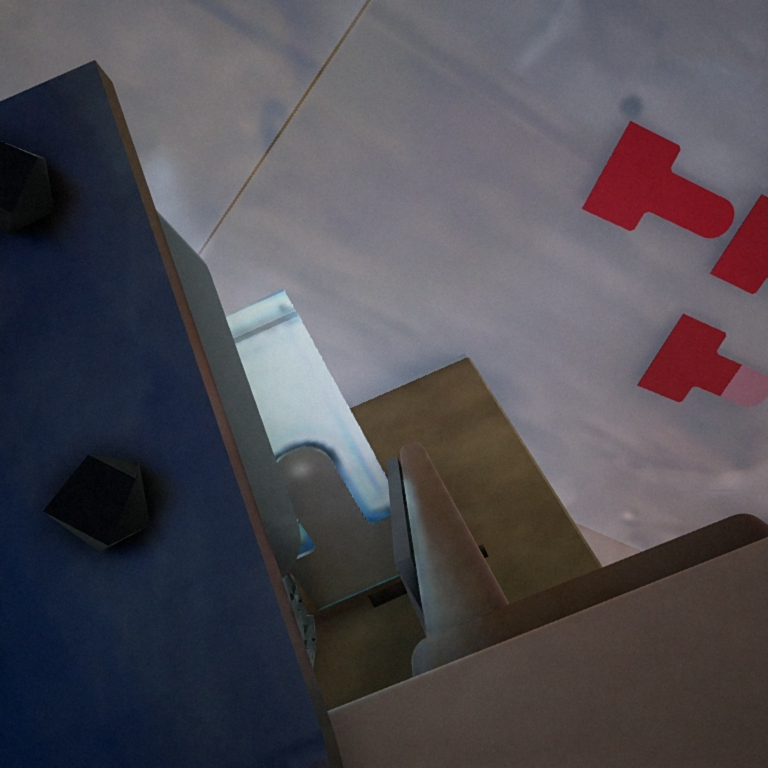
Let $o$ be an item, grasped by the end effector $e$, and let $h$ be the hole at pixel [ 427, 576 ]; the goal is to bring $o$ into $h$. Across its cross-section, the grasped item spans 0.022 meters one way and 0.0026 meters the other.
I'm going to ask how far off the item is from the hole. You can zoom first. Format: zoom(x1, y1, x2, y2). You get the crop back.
zoom(190, 338, 620, 768)
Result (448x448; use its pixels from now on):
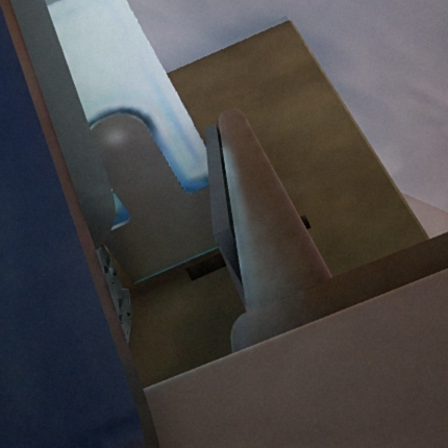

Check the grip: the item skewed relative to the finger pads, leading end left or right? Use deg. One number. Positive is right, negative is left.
1

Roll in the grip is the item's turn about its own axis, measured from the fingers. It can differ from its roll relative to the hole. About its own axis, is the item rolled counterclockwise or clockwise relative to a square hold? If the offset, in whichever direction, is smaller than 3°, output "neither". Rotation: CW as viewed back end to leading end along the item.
neither

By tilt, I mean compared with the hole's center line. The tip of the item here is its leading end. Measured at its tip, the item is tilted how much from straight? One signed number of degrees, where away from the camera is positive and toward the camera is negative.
+13°
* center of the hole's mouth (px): (247, 248)
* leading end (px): (192, 255)
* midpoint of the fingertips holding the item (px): (168, 217)
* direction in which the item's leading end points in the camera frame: [0.33, 0.68, 0.65]
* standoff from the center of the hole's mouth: 3.0 mm
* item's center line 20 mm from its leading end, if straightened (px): (145, 170)
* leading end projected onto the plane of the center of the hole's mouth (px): (198, 267)
